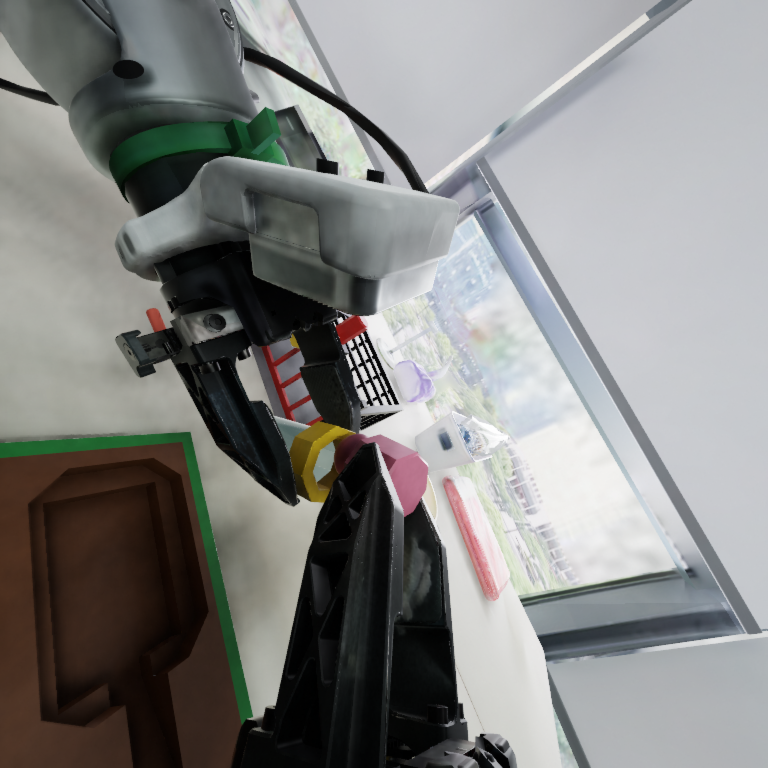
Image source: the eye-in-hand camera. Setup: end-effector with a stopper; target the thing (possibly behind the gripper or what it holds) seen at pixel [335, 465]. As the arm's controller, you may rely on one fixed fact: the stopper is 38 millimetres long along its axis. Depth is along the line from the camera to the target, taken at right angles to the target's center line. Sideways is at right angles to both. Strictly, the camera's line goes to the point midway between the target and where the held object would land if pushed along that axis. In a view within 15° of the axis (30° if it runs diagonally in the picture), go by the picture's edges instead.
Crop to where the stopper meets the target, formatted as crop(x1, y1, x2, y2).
crop(280, 380, 440, 540)
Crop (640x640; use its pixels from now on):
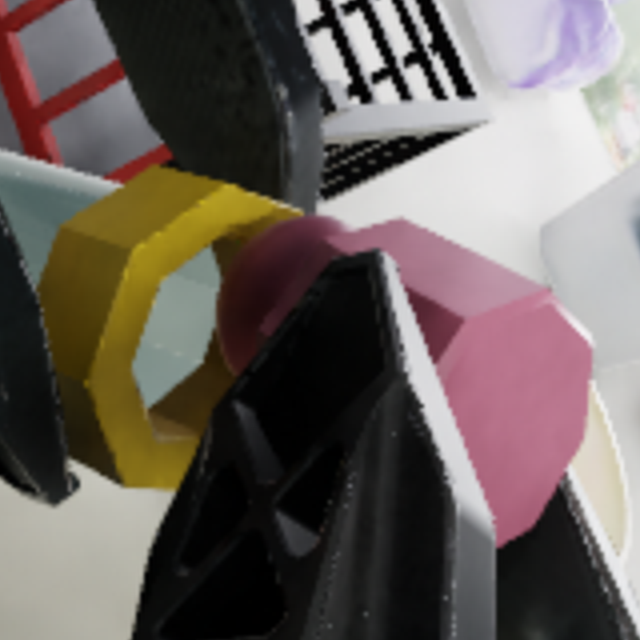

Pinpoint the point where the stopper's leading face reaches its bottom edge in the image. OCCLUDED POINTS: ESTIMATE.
(242, 368)

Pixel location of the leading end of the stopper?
(280, 291)

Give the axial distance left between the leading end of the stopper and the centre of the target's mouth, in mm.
3.1

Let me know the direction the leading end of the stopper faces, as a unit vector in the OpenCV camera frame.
[-0.66, -0.19, 0.72]

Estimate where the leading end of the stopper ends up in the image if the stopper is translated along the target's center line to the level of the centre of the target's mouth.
(262, 285)

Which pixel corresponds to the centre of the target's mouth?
(221, 341)

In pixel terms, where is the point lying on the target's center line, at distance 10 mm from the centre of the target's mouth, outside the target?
(281, 363)

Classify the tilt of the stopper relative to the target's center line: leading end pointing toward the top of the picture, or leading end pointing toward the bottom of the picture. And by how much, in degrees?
9° up

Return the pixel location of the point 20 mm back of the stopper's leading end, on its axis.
(386, 359)

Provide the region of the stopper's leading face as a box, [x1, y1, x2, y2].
[209, 212, 344, 369]

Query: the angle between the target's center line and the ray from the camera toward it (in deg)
46

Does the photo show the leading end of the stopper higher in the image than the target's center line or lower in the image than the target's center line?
Higher

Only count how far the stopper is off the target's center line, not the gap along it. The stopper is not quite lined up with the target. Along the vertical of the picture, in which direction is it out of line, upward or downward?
Upward

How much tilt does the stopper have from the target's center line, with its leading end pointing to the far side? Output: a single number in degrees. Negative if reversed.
5

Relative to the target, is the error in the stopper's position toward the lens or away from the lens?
Away from the lens

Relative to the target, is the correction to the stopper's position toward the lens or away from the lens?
Toward the lens
